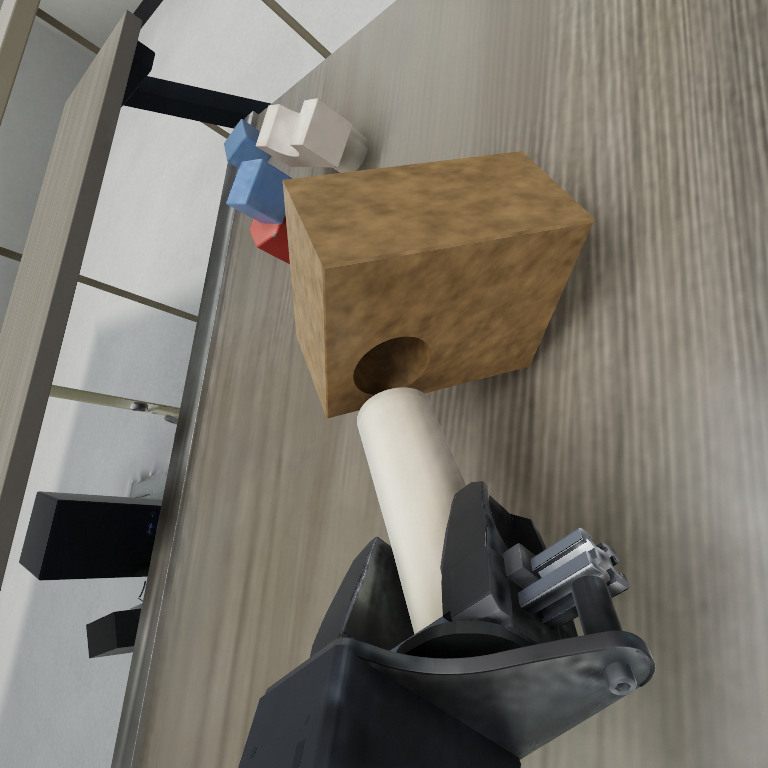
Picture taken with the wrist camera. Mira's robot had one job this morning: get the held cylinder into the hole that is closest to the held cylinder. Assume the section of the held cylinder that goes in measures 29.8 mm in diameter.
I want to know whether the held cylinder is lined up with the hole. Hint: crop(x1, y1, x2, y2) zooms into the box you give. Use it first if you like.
crop(240, 260, 610, 630)
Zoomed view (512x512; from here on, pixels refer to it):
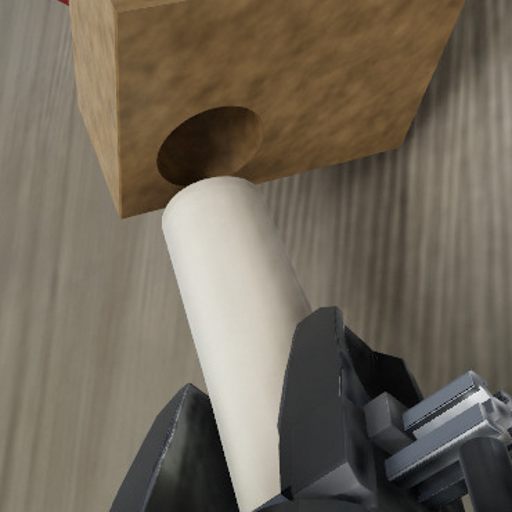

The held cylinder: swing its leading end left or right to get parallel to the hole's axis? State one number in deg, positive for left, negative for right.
4

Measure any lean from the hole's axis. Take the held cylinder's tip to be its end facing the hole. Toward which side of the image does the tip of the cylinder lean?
Right

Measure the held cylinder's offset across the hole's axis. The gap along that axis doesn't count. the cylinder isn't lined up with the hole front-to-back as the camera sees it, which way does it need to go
forward, toward the camera

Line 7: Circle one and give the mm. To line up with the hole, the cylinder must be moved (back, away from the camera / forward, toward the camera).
Forward, toward the camera, 10.2 mm

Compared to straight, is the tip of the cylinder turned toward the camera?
No

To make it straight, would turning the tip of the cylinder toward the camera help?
Yes

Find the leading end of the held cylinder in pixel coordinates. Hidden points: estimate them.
x=212, y=212

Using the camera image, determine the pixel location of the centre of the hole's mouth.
x=211, y=148

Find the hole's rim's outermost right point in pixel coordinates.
x=263, y=122

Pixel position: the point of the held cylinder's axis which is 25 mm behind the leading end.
x=237, y=283

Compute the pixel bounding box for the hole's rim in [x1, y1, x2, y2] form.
[156, 106, 263, 186]

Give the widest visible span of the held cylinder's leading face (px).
105

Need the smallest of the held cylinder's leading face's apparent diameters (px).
68

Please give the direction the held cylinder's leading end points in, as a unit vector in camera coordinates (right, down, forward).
[-0.24, -0.68, 0.69]

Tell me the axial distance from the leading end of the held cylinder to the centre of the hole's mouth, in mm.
12.8

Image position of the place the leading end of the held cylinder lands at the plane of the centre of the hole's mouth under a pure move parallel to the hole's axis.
x=197, y=178

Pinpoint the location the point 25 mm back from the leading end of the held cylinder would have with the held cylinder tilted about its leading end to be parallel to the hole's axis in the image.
x=247, y=286
